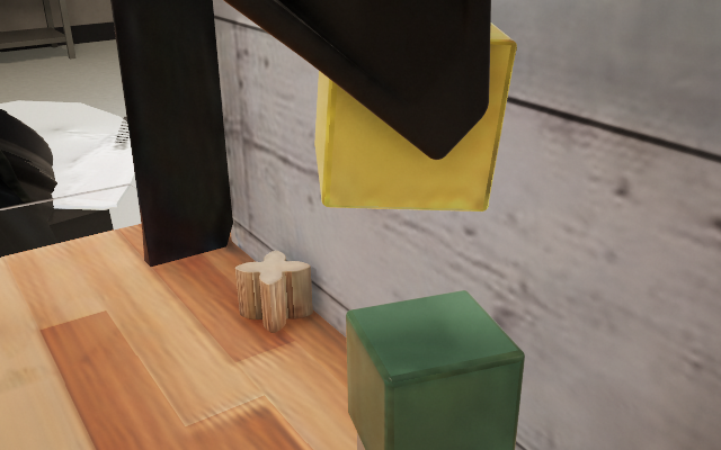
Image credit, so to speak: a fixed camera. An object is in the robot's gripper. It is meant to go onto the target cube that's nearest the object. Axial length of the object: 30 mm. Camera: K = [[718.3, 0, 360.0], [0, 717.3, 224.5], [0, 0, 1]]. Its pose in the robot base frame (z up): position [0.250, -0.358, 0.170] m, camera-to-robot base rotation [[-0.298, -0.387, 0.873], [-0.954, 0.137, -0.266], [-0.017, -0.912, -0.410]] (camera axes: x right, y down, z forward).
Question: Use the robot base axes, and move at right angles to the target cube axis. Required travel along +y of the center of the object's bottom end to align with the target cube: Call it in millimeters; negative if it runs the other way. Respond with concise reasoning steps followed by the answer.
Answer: Move right ≈ 7.6 mm, along [-0.37, -0.93, 0.00]
Move farther from the camera ≈ 1.3 mm, along [0.93, -0.37, 0.00]
y: 7.6 × -0.93 + 1.3 × -0.37 = -7.5 mm
Final answer: -7.5

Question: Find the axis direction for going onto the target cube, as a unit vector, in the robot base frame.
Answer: [0.00, 0.00, -1.00]

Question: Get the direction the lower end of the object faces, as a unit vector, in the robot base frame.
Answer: [0.07, 0.08, -0.99]

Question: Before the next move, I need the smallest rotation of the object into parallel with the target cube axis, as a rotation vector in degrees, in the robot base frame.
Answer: [-4, 4, 0]

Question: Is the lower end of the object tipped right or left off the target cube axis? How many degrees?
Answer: Left, 6 degrees

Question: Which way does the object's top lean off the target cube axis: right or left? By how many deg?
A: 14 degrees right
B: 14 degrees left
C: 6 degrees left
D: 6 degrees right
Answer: D

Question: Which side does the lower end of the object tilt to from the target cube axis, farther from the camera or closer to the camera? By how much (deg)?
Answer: Farther, 2 degrees

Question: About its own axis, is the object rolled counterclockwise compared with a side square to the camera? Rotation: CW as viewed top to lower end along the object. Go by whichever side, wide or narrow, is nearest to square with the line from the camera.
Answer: Yes

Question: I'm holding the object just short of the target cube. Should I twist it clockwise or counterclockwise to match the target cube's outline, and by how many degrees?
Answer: Counterclockwise, 12 degrees.

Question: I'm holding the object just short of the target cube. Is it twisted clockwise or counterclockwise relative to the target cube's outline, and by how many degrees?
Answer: Clockwise, 12 degrees.

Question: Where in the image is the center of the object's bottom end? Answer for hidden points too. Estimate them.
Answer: (394, 177)

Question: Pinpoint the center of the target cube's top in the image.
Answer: (431, 329)

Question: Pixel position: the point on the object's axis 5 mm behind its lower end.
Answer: (397, 152)

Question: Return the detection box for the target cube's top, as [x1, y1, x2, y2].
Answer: [343, 286, 529, 382]

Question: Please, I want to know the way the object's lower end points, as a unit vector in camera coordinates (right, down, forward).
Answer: [-0.08, 0.89, 0.45]

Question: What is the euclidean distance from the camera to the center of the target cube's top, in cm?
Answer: 15.2 cm

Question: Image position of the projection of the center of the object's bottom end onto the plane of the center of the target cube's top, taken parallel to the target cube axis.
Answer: (394, 331)

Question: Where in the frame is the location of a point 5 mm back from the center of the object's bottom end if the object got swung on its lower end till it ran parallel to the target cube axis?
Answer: (394, 152)
